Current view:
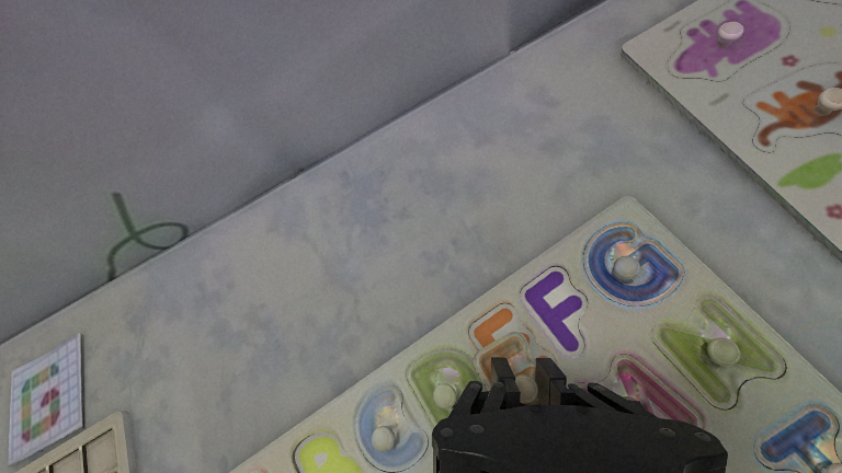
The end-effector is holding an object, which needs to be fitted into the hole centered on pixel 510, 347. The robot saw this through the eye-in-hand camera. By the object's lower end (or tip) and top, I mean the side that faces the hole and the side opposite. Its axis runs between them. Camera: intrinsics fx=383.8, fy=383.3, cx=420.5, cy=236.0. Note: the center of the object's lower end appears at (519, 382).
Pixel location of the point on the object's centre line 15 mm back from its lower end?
(526, 380)

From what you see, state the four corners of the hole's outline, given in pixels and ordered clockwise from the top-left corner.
(463, 329), (506, 296), (563, 366), (515, 402)

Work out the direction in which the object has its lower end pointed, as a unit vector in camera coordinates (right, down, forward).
[0.01, 0.42, 0.91]

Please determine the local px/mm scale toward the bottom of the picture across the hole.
1.9

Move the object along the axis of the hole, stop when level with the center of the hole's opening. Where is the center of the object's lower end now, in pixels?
(520, 382)

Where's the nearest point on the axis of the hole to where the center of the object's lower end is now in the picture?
(508, 345)

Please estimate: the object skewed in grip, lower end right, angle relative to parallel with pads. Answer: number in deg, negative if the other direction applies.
0

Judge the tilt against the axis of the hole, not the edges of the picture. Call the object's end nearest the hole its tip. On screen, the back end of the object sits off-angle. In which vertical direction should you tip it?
Down

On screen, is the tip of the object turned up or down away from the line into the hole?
down

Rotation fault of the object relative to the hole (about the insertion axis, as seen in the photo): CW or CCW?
CW

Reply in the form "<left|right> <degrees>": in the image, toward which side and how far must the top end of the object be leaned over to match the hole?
left 15

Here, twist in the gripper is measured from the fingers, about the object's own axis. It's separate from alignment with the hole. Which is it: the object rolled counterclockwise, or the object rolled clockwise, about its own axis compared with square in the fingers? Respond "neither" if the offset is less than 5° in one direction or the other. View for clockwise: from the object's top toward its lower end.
Counterclockwise

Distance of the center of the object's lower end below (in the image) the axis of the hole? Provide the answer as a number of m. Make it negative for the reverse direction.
0.0181

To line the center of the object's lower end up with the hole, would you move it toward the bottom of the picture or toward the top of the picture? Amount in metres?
Up, 0.0181 m
